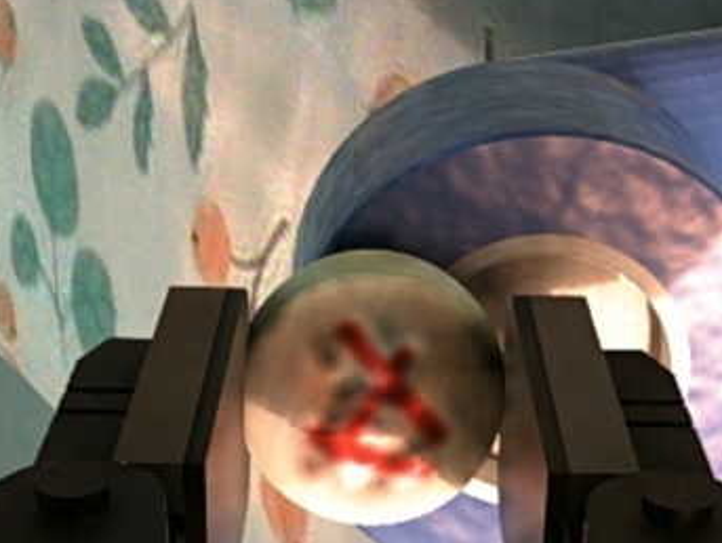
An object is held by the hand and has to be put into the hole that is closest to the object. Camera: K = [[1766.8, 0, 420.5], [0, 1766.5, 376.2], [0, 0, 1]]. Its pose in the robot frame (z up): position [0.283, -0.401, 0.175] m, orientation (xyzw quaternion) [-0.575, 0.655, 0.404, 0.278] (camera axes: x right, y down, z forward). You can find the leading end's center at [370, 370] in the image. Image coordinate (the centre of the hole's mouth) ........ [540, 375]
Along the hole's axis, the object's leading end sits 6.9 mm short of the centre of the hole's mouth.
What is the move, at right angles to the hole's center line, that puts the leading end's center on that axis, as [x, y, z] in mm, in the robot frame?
[-6.7, -6.8, -14.6]

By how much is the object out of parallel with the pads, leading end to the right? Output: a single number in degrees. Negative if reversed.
-1

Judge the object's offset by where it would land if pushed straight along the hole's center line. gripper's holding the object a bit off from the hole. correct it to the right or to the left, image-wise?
to the right

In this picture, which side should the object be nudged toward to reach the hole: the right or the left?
It should be nudged toward the right.

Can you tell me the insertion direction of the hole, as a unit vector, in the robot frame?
[0.33, 0.79, -0.52]

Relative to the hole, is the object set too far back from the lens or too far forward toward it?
Too far forward toward the lens, 6.6 mm.

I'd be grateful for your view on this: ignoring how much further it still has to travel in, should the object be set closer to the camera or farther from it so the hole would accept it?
farther

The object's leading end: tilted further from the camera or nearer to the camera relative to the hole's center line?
Further

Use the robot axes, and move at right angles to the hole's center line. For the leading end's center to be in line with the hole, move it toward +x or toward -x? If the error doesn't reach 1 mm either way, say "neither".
-x

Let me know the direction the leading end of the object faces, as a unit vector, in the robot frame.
[0.22, 0.82, -0.53]

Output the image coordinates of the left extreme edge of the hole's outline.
[410, 396]

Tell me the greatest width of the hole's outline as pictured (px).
264

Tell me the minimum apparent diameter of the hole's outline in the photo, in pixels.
236

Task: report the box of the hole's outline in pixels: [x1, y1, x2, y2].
[409, 253, 671, 491]

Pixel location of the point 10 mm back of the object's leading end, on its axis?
[370, 404]

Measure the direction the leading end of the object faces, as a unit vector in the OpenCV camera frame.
[-0.03, -0.31, 0.95]

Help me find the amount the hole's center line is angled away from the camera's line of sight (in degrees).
26

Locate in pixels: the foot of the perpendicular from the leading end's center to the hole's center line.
[548, 406]

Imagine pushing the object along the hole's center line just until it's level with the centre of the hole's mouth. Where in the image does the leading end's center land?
[368, 340]

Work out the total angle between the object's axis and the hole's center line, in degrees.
7
